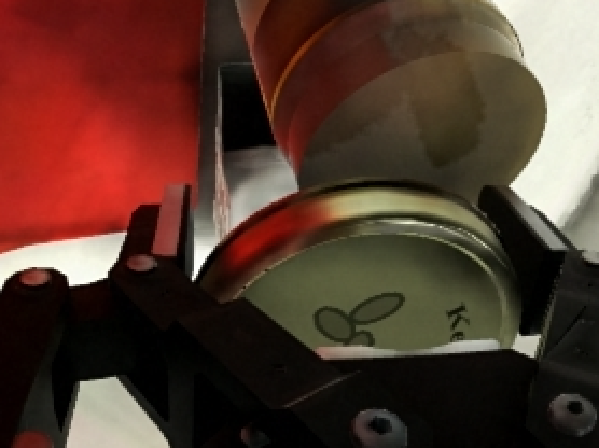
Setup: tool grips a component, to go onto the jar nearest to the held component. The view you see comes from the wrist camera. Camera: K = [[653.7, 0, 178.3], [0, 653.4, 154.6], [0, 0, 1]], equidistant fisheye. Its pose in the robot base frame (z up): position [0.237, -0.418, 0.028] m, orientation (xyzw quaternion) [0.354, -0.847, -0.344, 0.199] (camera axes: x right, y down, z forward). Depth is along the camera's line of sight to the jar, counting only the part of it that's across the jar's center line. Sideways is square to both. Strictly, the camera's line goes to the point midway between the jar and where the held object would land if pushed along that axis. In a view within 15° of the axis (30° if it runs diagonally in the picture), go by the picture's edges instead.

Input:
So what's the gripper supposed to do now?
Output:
Swing the component's rear end 19° farther from the camera, pivoting on its leading end. Move the component 29.6 mm right. Then guide it straight on.
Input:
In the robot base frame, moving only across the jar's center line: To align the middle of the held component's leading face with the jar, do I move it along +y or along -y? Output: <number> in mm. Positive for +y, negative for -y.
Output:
-28.8
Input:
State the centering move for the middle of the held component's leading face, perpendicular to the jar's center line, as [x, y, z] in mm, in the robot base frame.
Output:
[-7.2, -28.8, 0.0]
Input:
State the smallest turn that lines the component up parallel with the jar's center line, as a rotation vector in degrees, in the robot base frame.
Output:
[-6, -18, 0]
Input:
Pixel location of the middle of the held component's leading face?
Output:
(352, 319)
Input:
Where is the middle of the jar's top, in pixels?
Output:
(428, 158)
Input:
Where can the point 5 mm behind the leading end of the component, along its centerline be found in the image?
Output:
(356, 334)
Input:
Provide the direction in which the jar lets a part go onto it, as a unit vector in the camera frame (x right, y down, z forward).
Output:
[-0.09, -0.72, 0.68]
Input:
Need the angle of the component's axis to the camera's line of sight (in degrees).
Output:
45
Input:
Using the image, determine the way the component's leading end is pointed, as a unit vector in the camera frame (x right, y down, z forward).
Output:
[0.04, -0.49, 0.87]
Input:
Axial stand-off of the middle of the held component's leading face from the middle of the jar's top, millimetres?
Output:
33.6 mm
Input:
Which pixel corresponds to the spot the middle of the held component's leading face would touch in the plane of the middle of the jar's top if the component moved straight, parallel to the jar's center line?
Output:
(320, 203)
